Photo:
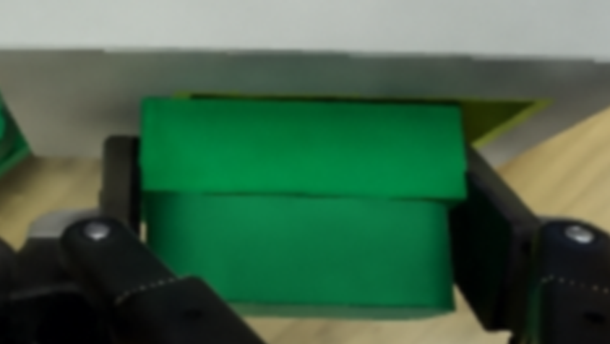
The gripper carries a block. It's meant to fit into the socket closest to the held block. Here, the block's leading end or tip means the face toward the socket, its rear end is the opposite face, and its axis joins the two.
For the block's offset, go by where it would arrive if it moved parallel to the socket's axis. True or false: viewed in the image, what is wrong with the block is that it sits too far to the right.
False
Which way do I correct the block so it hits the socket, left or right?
right
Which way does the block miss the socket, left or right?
left
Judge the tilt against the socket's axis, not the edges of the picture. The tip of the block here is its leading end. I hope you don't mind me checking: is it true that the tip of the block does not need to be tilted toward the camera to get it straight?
No
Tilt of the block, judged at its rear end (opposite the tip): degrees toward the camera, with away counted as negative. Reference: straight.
2°
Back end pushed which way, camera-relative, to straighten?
Away from the camera.
